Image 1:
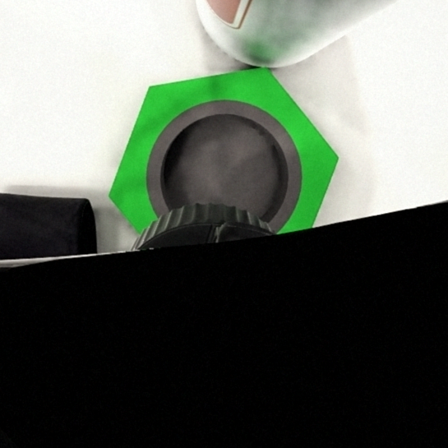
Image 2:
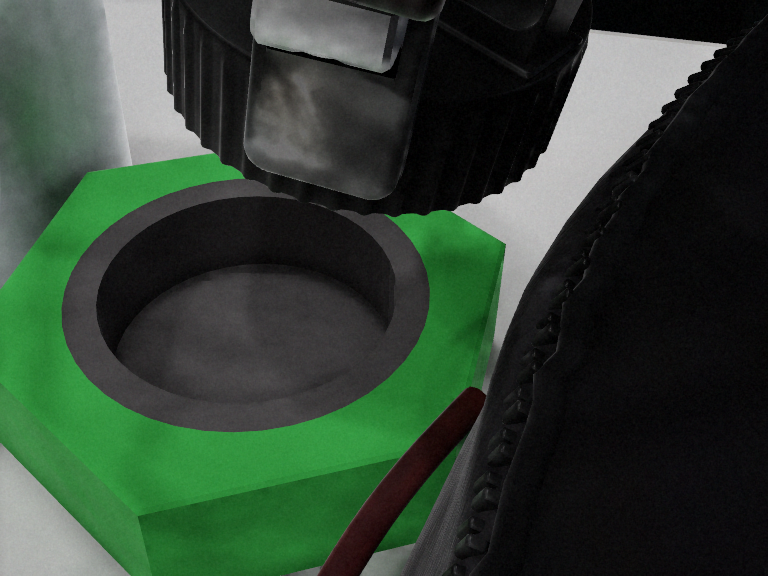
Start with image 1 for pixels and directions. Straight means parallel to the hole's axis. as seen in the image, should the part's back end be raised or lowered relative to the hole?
it should be raised.
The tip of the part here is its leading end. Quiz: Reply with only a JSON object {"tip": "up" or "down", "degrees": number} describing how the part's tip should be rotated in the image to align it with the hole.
{"tip": "down", "degrees": 9.3}
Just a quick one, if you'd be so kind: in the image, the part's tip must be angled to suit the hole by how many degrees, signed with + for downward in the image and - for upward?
+9.3°
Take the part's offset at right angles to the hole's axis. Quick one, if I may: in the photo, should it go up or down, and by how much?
Up, 33.6 mm
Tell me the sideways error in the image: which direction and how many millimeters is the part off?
Left, 9.5 mm
